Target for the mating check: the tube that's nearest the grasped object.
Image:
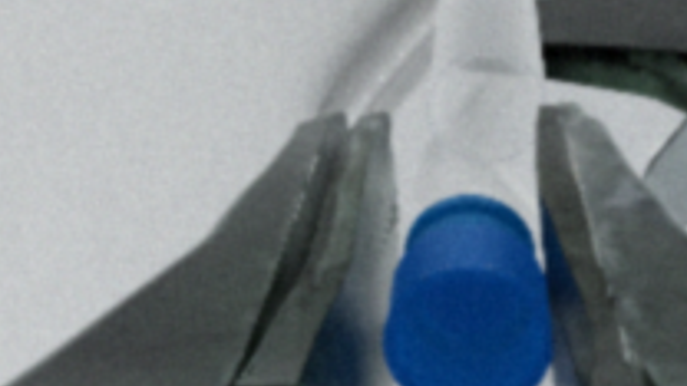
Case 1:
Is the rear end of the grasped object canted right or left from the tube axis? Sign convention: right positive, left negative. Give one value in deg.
0
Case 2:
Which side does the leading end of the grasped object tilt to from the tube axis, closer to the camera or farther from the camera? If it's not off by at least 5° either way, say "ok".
ok
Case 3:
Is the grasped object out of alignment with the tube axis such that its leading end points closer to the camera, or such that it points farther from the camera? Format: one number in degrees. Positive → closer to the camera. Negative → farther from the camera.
2
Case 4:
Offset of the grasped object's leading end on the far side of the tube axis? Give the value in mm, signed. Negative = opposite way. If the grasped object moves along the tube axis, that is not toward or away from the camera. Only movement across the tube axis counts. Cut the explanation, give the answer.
2.0
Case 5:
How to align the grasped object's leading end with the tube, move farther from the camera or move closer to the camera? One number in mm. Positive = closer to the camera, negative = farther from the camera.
2.0
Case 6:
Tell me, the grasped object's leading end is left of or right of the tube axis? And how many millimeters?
1.6 mm left
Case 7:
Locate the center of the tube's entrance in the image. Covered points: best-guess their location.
(487, 108)
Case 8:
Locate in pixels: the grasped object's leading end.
(469, 246)
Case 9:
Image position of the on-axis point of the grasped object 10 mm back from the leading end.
(469, 302)
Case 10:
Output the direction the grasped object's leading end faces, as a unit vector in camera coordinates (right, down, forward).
[0.01, -0.39, 0.92]
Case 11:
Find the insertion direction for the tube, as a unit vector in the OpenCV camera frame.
[0.01, -0.36, 0.93]
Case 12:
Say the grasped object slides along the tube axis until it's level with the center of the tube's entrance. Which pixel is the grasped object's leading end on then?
(471, 127)
